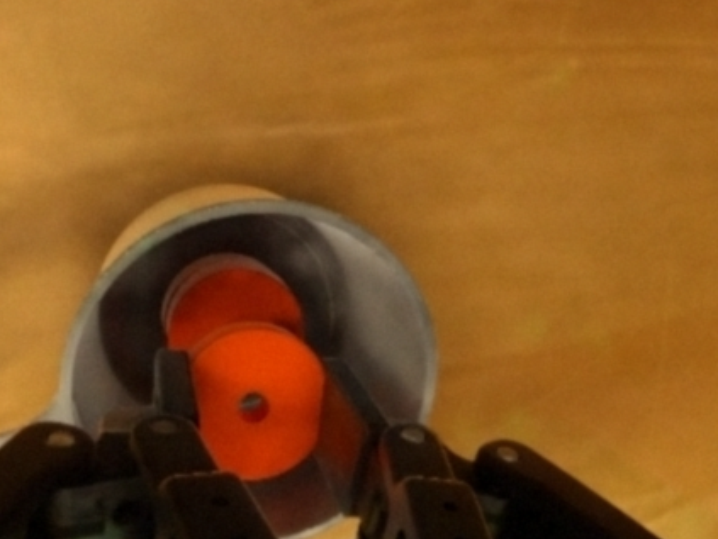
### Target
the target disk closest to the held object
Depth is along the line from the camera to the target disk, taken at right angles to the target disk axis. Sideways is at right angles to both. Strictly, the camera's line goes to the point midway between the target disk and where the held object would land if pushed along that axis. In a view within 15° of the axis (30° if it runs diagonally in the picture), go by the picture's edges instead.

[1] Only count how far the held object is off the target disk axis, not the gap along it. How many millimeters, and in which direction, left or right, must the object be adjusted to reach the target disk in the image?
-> 3.0 mm, right
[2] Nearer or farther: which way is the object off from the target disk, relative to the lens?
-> Farther
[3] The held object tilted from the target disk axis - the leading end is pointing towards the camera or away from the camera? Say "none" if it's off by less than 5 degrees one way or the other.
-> Away
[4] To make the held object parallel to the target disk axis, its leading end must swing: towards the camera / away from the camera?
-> Towards
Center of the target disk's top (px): (237, 336)
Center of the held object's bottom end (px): (247, 395)
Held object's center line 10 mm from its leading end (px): (255, 406)
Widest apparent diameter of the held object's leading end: 150 px
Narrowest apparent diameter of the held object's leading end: 142 px
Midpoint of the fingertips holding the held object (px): (248, 389)
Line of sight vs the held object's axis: 18.2 degrees
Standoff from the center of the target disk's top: 0.0206 m
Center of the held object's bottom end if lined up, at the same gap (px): (250, 367)
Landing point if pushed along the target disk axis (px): (235, 362)
